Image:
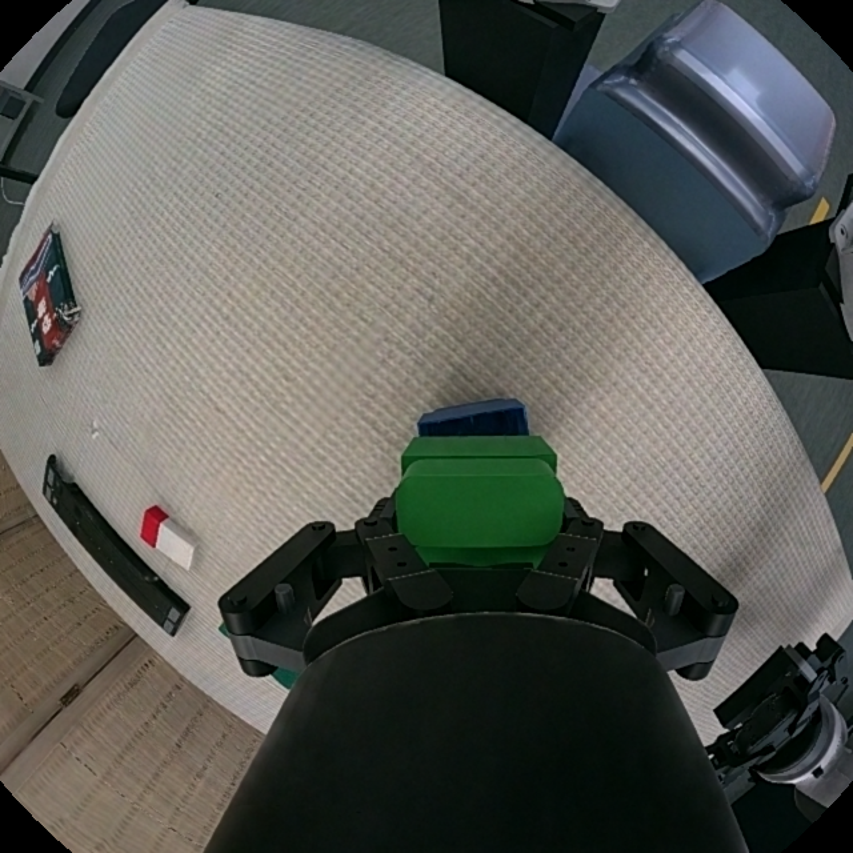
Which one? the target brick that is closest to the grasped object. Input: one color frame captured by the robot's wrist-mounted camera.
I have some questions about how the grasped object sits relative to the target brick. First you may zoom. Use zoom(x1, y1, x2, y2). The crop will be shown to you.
zoom(330, 360, 550, 580)
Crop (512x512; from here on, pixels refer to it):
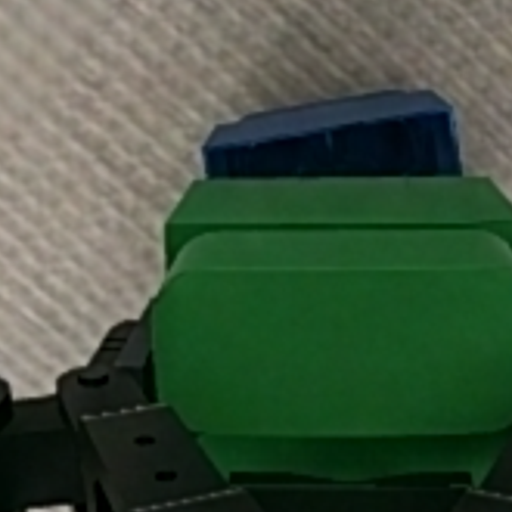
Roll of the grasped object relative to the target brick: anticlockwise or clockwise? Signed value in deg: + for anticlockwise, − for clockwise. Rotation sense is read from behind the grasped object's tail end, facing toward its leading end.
-8.7
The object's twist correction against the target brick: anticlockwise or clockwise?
The twist correction is anticlockwise.
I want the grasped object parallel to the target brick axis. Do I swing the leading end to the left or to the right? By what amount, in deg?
1.3° left
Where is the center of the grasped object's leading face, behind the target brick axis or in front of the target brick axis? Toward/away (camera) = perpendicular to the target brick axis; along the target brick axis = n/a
Behind
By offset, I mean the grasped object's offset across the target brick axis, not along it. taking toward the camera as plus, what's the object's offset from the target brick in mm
-6.0 mm
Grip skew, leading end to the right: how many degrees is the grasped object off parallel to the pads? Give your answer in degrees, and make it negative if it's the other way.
-0.2
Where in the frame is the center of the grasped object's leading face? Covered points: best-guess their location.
[341, 317]
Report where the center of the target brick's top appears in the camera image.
[346, 247]
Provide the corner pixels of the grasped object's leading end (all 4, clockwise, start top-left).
[192, 178], [489, 175], [473, 440], [203, 441]
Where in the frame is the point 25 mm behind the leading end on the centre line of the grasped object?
[343, 364]
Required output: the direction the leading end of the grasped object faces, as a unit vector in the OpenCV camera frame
[0.11, -0.19, 0.98]
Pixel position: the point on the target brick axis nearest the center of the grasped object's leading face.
[353, 290]
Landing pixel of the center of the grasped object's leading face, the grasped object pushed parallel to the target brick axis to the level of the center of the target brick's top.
[335, 272]
